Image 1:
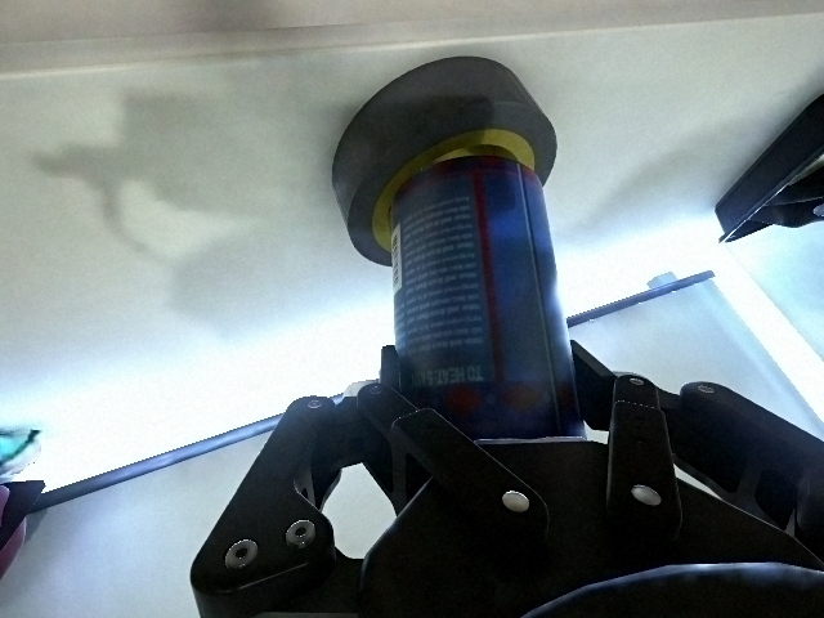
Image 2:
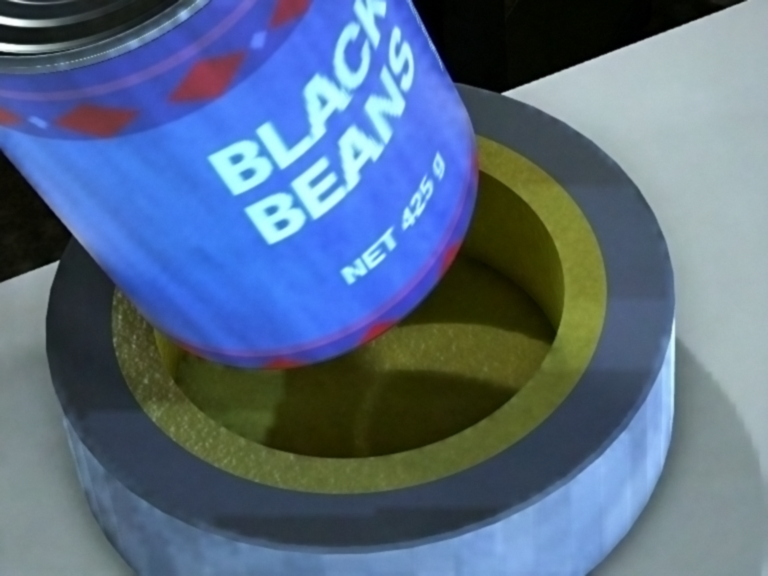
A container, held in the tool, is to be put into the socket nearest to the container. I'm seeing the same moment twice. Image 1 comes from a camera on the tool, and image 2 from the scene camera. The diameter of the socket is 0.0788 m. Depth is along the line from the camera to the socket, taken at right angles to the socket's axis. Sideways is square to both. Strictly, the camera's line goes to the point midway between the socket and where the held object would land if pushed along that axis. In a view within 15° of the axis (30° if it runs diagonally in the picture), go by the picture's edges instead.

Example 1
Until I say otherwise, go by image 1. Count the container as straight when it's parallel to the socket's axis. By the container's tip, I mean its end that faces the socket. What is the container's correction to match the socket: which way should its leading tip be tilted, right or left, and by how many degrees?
Left, 19 degrees
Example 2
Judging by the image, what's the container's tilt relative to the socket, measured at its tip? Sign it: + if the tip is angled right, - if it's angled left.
19°
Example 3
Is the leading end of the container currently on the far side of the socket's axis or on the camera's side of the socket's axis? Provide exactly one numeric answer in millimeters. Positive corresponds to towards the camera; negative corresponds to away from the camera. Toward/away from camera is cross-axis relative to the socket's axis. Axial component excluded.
16.4
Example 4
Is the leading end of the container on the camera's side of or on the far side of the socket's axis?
camera's side
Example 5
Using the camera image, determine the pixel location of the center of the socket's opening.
(453, 205)
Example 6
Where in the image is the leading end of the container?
(464, 205)
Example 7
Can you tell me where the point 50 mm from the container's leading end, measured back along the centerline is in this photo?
(474, 301)
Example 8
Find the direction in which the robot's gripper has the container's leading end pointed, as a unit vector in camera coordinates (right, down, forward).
[-0.04, -0.95, 0.31]
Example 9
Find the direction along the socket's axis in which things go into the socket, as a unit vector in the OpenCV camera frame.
[-0.35, -0.86, 0.38]
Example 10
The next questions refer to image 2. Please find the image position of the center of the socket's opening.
(357, 294)
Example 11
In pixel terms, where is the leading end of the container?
(293, 195)
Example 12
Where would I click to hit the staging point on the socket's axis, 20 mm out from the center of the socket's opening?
(348, 223)
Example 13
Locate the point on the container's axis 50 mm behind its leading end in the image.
(206, 64)
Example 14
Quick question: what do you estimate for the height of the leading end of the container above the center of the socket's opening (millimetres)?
14.6 mm
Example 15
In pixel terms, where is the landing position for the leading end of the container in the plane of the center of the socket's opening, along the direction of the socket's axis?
(301, 247)
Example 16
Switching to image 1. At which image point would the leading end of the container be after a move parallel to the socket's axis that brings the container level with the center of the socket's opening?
(453, 184)
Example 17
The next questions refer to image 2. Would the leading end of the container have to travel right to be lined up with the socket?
yes
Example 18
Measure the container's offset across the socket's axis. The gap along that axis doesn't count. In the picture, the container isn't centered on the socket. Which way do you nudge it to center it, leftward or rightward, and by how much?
Rightward, 9.5 mm
